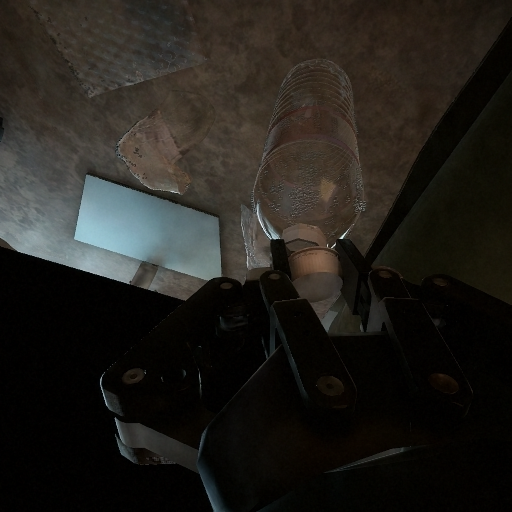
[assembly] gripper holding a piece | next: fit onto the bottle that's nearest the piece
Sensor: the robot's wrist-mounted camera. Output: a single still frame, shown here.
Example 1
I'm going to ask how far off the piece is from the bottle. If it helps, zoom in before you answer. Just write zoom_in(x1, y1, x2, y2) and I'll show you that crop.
zoom_in(250, 180, 390, 320)
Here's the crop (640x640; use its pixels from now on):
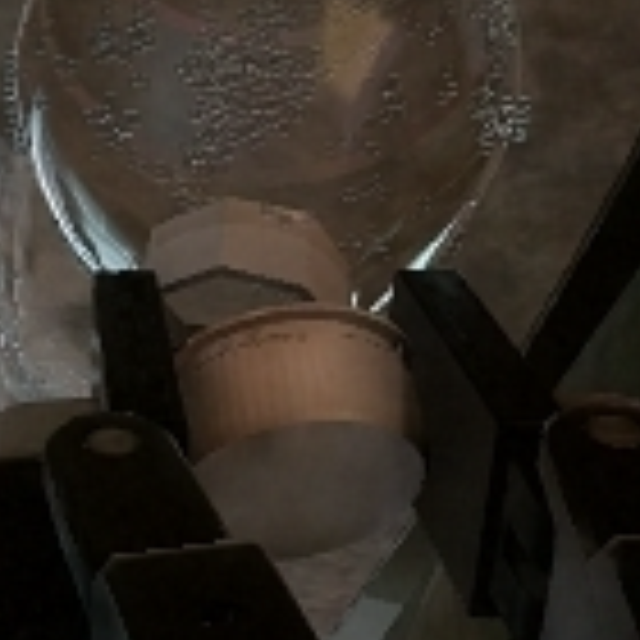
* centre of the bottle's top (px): (232, 345)
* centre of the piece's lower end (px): (277, 389)
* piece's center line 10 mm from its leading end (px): (295, 465)
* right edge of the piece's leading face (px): (415, 374)
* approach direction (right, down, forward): [0.16, -0.74, 0.66]
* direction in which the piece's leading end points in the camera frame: [-0.09, -0.78, 0.62]
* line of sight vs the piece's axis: 54.5 degrees
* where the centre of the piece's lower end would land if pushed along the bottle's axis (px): (279, 350)
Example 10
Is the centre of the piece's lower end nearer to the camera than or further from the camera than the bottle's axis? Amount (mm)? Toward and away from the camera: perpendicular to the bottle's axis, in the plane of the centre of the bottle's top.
further, 0.3 mm
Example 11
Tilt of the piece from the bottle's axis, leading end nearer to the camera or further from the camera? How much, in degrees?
nearer, 3.7 degrees
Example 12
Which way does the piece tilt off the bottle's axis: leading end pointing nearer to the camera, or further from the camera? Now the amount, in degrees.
nearer, 3.7 degrees
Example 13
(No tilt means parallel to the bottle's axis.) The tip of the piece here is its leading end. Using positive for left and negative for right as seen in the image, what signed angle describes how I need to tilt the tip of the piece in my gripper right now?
-14.1°
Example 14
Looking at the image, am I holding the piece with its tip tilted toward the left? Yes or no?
Yes
